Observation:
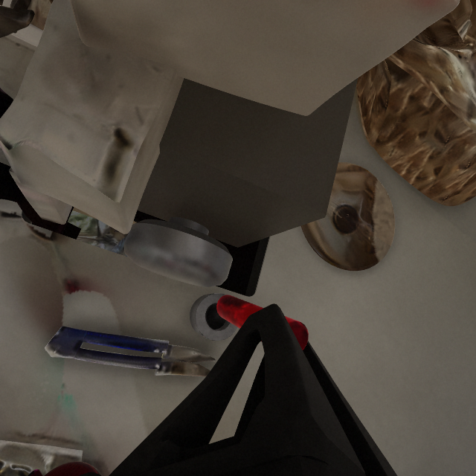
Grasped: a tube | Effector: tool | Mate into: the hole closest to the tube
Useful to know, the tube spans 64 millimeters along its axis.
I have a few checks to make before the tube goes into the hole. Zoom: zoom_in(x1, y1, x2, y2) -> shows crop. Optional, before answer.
zoom_in(170, 260, 270, 360)
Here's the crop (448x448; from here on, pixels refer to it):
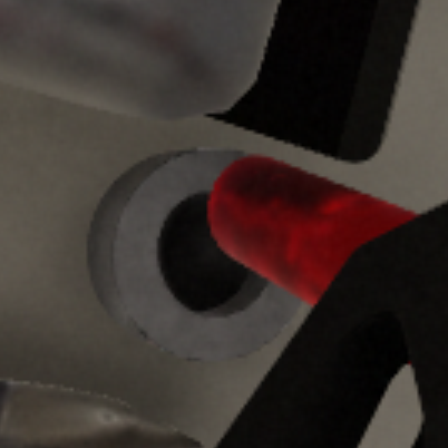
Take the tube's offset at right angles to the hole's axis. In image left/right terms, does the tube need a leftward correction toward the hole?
No
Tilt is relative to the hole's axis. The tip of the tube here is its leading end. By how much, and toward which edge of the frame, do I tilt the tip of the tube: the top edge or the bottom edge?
9° toward the bottom edge
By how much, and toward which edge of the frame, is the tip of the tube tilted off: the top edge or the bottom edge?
9° toward the top edge
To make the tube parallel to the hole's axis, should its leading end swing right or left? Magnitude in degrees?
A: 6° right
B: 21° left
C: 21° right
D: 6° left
A
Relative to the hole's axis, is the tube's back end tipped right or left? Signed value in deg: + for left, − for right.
-6
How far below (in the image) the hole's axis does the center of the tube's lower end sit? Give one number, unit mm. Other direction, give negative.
-6.8
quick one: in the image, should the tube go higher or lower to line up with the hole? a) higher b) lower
b
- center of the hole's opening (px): [215, 253]
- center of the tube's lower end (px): [254, 208]
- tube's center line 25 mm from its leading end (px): [342, 247]
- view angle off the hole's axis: 15°
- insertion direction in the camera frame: [-0.31, 0.18, 0.94]
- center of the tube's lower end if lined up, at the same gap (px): [299, 265]
